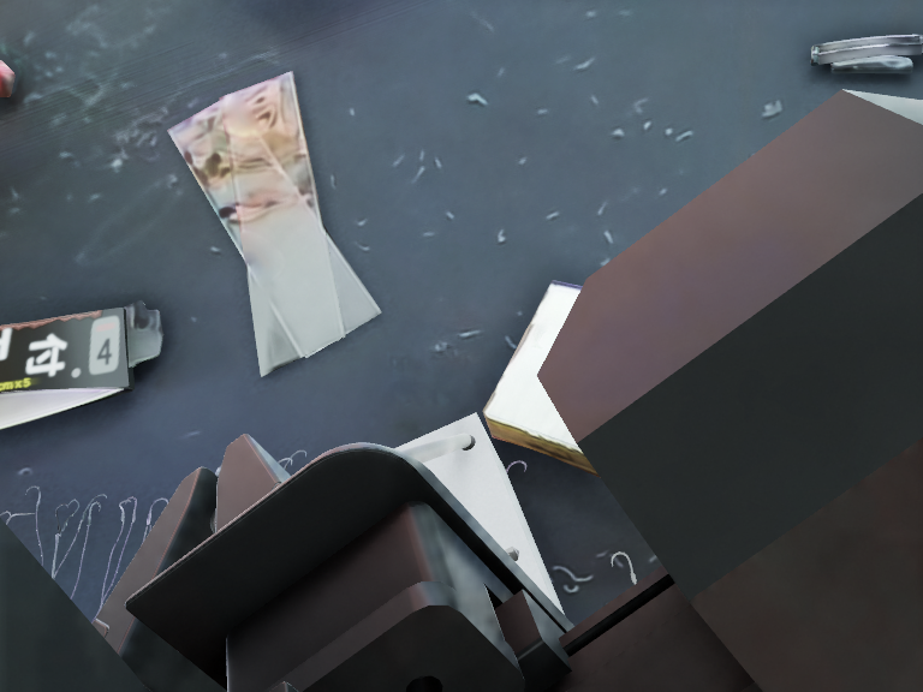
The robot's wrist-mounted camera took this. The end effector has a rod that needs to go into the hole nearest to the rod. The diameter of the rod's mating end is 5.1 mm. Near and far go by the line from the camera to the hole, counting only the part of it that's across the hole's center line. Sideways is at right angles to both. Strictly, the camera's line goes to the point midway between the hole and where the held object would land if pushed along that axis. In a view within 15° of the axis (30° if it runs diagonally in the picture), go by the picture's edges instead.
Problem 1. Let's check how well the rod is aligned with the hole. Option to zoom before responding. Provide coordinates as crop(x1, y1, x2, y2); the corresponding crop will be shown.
crop(400, 350, 530, 480)
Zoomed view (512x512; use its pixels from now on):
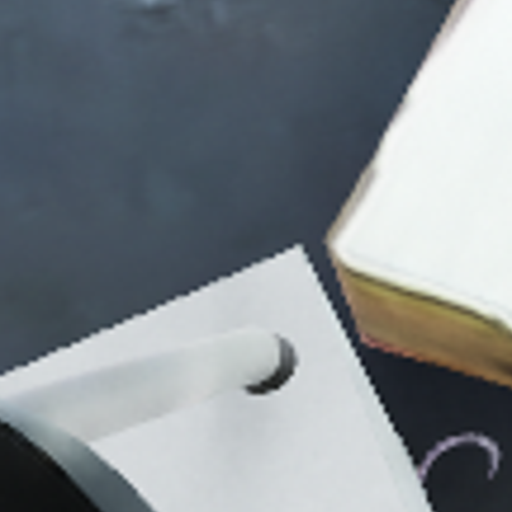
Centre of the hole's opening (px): (263, 364)
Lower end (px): (253, 354)
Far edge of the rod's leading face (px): (237, 331)
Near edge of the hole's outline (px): (277, 389)
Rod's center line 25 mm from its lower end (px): (208, 369)
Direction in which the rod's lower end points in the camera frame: [0.15, 0.03, 0.99]
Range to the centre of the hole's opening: 39.4 cm
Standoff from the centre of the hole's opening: 2.0 mm
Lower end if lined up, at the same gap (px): (257, 353)
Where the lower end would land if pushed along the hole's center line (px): (259, 365)
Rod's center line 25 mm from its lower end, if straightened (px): (173, 210)
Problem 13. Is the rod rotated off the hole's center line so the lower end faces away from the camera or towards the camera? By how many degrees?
33 degrees away
